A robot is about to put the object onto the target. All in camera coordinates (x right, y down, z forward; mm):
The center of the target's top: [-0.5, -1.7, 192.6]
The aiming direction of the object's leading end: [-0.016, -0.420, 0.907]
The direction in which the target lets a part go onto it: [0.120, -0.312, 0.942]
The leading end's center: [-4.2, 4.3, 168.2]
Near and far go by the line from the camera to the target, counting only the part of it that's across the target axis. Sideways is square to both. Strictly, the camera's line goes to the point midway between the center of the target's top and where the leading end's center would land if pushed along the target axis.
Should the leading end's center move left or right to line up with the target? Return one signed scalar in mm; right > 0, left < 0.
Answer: 1.3

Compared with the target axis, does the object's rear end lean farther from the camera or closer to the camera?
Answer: farther

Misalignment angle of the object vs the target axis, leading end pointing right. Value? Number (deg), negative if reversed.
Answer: -9.6

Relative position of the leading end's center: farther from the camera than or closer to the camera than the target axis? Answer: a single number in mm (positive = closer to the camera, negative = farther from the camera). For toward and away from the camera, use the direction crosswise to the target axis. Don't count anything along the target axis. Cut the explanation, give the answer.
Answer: 1.6
